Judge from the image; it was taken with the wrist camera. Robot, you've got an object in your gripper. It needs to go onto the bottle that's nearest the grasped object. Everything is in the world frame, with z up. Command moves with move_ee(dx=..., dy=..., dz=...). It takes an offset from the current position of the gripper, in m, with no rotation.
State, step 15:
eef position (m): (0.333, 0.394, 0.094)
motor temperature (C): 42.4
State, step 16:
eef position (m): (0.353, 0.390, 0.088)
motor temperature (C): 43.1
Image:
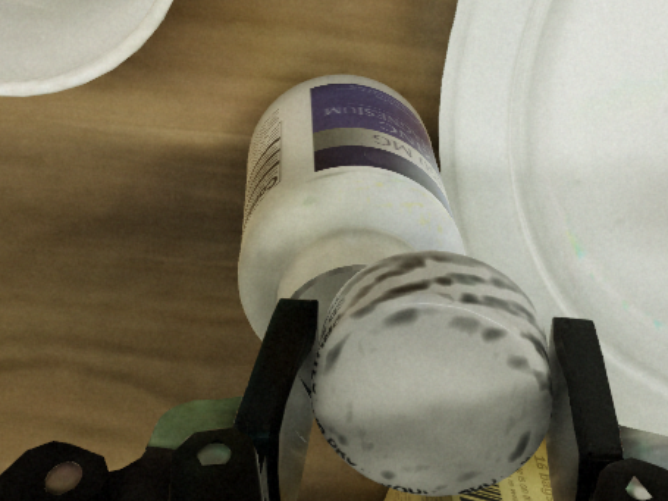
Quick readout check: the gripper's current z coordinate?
0.088 m
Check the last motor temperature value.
43.1 C
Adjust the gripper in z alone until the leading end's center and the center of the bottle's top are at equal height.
move_ee(dx=0.000, dy=0.000, dz=-0.007)
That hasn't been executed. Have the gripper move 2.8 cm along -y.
move_ee(dx=0.000, dy=-0.028, dz=0.000)
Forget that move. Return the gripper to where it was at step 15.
move_ee(dx=-0.020, dy=0.004, dz=0.006)
